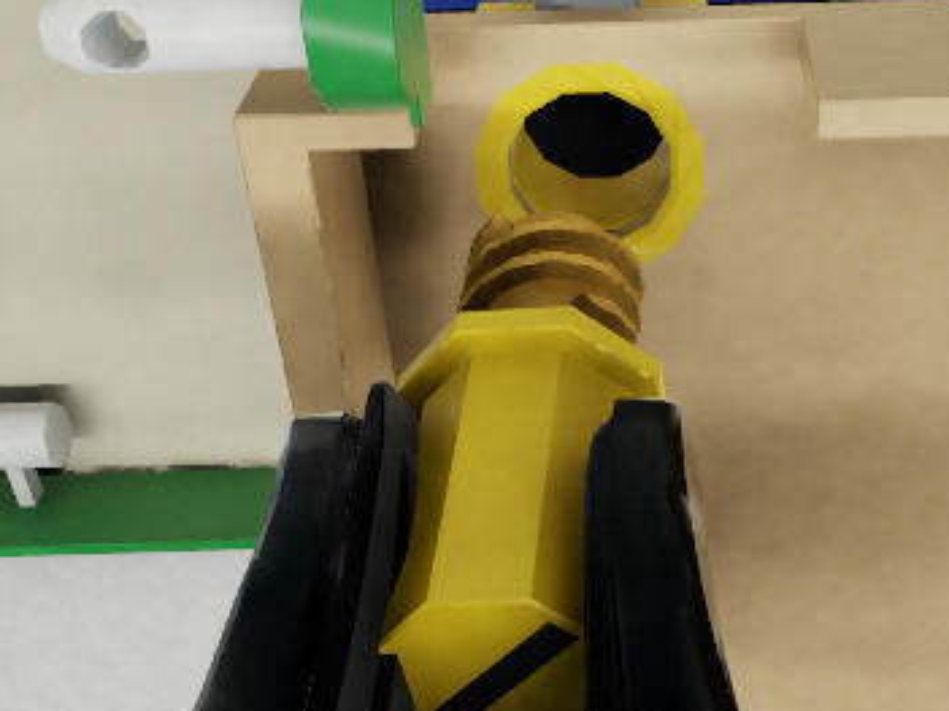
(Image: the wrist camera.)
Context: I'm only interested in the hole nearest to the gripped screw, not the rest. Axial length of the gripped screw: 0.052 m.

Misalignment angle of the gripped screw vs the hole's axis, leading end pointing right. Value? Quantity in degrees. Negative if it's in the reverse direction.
1

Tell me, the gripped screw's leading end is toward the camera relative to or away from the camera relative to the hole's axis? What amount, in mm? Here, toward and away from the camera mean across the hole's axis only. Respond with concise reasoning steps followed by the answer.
Leading end at (556, 265), hole at (589, 174)
Gap along the axis ≈ 26.5 mm
Pushed straight in, it lands at (570, 154)
Its miss has a component of 17.2 px toward the camera
Scale that way ≈ 7.85 px/mm
Offset = 17.2 / 7.85 = 2.2 mm
Answer: toward, 2.2 mm

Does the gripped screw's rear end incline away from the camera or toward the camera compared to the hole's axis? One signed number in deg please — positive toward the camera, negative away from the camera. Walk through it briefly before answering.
Leading end at (556, 265)
50 mm back along its center line: (503, 656)
If it were straight, that would be at (517, 588)
The difference has a component of 74.6 px away from the camera
At about 9.41 px/mm, that's 74.6 / 9.41 = 7.9 mm
Its rear end leans asin(7.9 / 50) = 9° that way, so its leading end points toward the camera
Answer: -9

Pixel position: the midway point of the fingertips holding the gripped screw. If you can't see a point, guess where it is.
(509, 453)

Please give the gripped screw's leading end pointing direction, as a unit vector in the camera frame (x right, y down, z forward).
[0.06, -0.73, 0.68]
